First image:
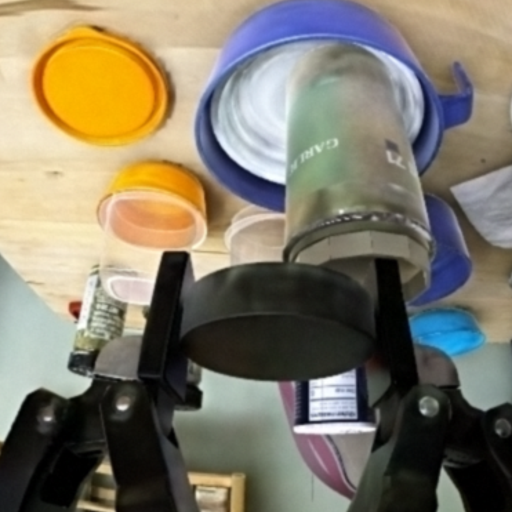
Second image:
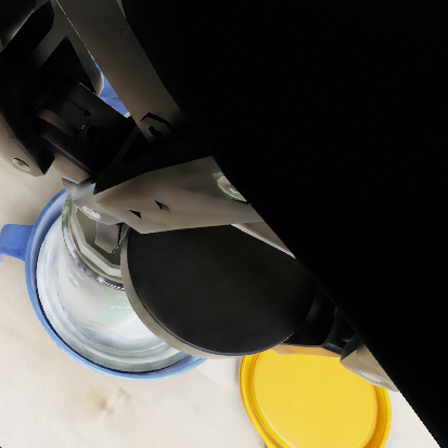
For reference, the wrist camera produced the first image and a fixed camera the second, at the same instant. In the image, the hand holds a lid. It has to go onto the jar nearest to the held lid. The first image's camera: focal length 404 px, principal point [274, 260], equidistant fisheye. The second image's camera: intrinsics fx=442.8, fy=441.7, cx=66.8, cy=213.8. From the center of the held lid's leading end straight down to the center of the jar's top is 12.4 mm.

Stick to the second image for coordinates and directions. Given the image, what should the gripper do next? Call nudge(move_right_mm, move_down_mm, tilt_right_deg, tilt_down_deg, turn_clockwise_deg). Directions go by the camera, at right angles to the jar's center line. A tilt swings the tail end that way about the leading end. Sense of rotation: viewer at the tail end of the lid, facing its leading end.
nudge(-16.2, -23.0, 2, -3, 0)
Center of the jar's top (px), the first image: [362, 289]
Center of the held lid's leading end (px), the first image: [278, 311]
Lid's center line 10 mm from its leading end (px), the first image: [277, 347]
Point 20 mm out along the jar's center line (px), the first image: [366, 351]
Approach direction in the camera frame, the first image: [0.02, -0.88, 0.48]
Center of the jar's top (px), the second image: [137, 210]
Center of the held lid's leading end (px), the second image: [207, 267]
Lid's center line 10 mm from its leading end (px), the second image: [219, 258]
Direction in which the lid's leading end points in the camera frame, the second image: [-0.01, 0.34, 0.94]
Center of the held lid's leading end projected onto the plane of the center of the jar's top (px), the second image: [194, 279]
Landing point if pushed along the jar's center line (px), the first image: [279, 270]

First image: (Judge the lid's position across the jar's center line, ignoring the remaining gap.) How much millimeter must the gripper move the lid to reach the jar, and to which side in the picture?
24.0 mm to the right

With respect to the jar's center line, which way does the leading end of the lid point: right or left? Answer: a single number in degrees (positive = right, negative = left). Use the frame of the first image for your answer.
-1
